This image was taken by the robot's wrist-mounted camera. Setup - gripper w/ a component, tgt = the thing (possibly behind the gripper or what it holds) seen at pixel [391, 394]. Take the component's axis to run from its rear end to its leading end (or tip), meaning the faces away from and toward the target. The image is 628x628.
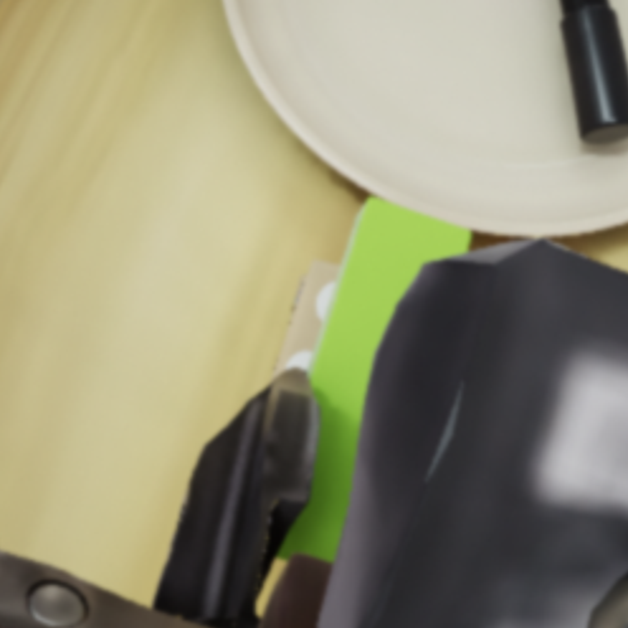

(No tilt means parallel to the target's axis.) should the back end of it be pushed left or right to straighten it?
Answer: left
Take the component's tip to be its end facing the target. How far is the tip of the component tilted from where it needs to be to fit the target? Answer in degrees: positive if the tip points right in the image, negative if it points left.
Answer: -9°
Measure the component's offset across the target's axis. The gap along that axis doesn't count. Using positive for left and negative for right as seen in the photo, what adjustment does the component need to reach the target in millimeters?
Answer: -8.0 mm
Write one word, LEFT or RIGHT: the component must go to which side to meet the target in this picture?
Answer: RIGHT
